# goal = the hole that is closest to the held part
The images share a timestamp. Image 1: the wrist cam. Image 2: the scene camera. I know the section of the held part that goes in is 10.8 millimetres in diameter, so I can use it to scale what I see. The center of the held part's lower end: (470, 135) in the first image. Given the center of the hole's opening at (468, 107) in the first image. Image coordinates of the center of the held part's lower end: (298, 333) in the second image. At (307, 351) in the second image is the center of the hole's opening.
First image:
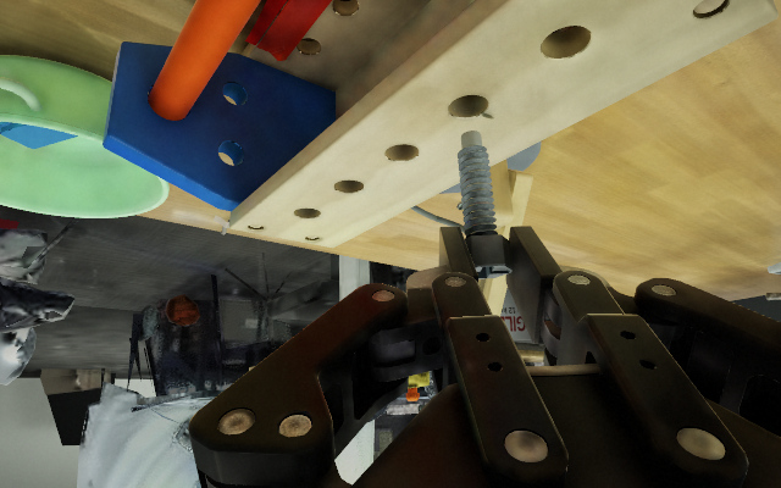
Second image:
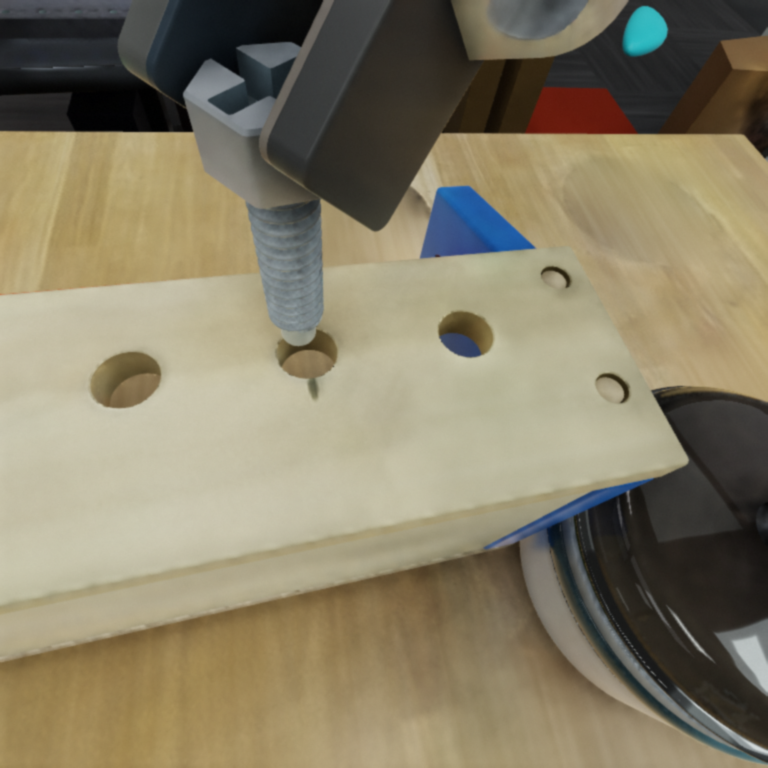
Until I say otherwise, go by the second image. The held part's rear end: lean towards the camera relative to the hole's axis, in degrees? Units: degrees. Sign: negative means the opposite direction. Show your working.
If it were straight, the held part would be seen about 35° from end-on
It's seen about 35° from end-on
Its rear end leans 35 - 35 = 0°
Final answer: 0

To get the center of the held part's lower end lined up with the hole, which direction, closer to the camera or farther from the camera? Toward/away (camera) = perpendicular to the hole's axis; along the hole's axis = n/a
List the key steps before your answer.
The second image: leading end at (298, 333), hole at (307, 351)
The first image: leading end at (470, 135), hole at (468, 107)
Let g be the gap along the axis, d the offset away from the second image's camera, and s the offset to the right in the second image
s ≈ -1.5 mm
In the second image it looks 4.2 mm out along the axis: 0.54 g + 0.84 d + 0.01 s = 4.2
In the first image it looks 9.8 mm out along the axis: 0.84 g - 0.43 d - 0.33 s = 9.8
Solving: g = 10.3 mm, d = -1.6 mm
Final answer: farther

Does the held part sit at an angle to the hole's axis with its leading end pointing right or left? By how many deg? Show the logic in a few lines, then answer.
Leading end at (298, 333)
50 mm back along its center line: (271, 93)
If it were straight, that would be at (275, 90)
The difference has a component of 3.9 px left
At about 8.6 px/mm, that's 3.9 / 8.6 = 0.5 mm
Its rear end leans asin(0.5 / 50) = 1° that way, so its leading end points right
Final answer: 1° right

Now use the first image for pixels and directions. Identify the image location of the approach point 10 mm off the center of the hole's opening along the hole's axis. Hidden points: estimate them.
(471, 131)

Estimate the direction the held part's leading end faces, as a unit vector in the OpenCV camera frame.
[-0.04, -0.95, 0.31]

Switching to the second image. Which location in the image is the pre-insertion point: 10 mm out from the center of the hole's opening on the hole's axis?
(305, 327)

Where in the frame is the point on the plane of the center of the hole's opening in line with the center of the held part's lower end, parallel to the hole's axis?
(301, 358)

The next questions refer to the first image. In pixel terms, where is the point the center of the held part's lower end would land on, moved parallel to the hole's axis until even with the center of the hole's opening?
(468, 110)

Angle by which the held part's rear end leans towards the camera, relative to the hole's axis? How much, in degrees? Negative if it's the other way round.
-1
